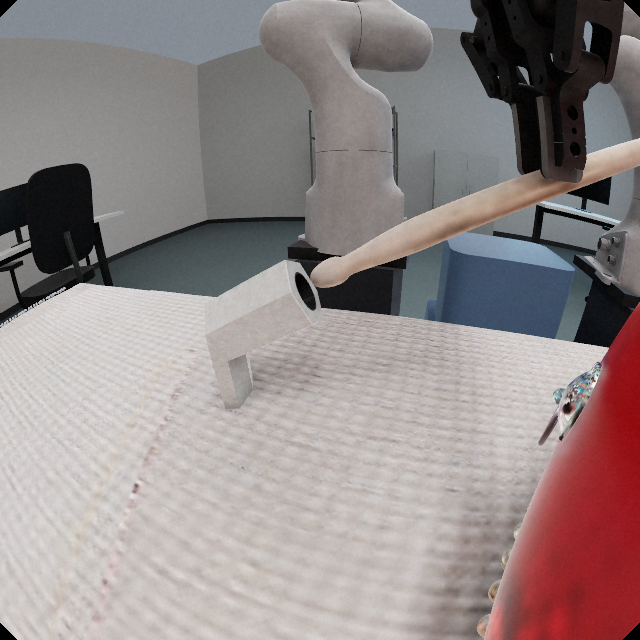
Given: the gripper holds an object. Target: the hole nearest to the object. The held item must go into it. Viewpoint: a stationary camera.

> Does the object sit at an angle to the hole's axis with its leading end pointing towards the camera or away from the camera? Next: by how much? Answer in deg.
towards, 1°
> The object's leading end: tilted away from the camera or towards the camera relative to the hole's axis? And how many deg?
towards, 1°
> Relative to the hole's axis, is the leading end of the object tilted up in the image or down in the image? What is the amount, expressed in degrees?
up, 1°
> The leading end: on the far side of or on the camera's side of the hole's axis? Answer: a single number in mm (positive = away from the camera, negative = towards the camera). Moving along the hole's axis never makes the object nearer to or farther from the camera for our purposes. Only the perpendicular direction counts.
-1.2
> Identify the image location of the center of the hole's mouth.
(305, 291)
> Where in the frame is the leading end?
(311, 281)
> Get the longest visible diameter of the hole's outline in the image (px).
39 px
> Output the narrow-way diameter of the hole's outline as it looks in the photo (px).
12 px
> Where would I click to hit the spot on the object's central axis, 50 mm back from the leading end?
(411, 237)
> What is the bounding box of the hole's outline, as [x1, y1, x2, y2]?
[295, 273, 315, 309]
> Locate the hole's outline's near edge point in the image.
(299, 294)
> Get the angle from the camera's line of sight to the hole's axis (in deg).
72°
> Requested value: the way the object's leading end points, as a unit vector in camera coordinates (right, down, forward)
[-0.89, 0.37, 0.28]
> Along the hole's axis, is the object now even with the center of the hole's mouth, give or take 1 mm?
no
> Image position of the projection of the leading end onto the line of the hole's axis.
(315, 286)
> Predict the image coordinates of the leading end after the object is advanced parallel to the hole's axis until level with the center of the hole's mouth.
(302, 285)
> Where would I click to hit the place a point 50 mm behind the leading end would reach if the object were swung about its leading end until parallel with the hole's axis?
(410, 235)
